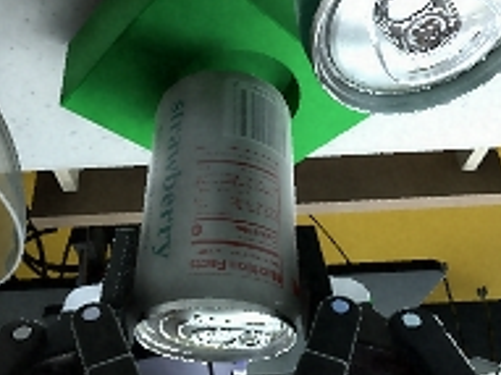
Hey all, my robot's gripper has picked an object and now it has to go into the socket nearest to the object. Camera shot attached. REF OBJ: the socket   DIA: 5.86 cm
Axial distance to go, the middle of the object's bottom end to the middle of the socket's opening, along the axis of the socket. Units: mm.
3.6 mm

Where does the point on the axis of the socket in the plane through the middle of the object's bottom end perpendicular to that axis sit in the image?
[234, 109]

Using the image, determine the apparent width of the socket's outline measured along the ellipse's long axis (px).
134

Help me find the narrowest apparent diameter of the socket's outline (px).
96

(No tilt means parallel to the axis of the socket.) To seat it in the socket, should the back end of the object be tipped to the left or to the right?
right

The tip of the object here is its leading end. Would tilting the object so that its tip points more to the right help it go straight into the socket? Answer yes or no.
no

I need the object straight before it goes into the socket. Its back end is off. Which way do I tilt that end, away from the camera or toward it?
Away from the camera.

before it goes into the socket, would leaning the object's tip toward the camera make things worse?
no

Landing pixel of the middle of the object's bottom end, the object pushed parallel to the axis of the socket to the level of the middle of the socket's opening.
[223, 102]

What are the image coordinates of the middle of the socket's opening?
[233, 103]

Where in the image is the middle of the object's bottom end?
[223, 108]

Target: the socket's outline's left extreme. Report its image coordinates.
[167, 109]

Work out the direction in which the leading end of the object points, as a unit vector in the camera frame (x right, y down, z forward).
[0.03, -0.86, 0.51]
